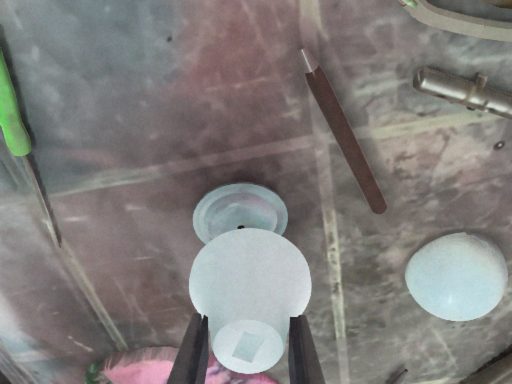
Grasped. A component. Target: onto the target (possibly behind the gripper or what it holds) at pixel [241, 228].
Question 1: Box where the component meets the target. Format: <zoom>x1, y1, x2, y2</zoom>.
<zoom>120, 114, 390, 384</zoom>
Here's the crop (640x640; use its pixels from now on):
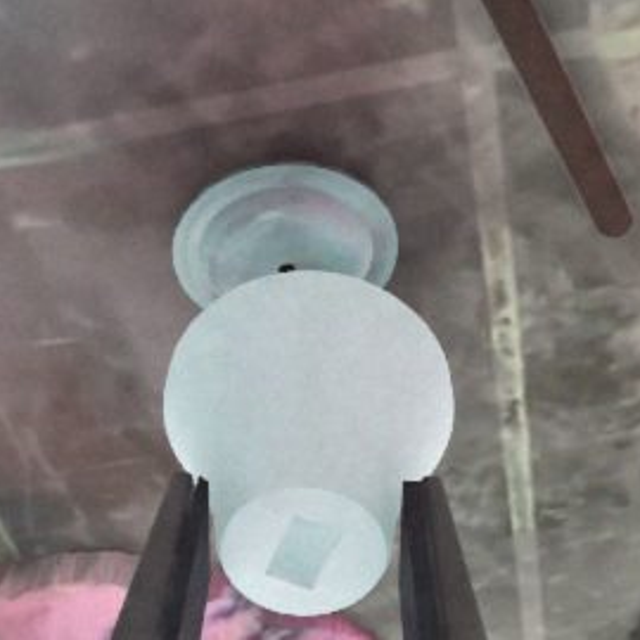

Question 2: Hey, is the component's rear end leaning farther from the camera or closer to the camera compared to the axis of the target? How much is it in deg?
14 degrees closer

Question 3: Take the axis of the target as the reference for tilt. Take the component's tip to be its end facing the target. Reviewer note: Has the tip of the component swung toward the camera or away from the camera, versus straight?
The tip has swung 14° away from the camera.

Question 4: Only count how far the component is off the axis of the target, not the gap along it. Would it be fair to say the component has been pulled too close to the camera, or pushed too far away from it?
pushed

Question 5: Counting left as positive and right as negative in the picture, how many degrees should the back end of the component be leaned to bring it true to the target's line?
-4°

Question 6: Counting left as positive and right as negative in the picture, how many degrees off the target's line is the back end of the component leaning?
4°
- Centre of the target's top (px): [287, 270]
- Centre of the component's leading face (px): [309, 390]
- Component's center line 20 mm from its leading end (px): [307, 452]
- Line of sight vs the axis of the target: 43 degrees
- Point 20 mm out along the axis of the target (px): [291, 336]
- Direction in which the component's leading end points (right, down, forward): [0.01, -0.42, 0.91]
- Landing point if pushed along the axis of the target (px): [301, 294]
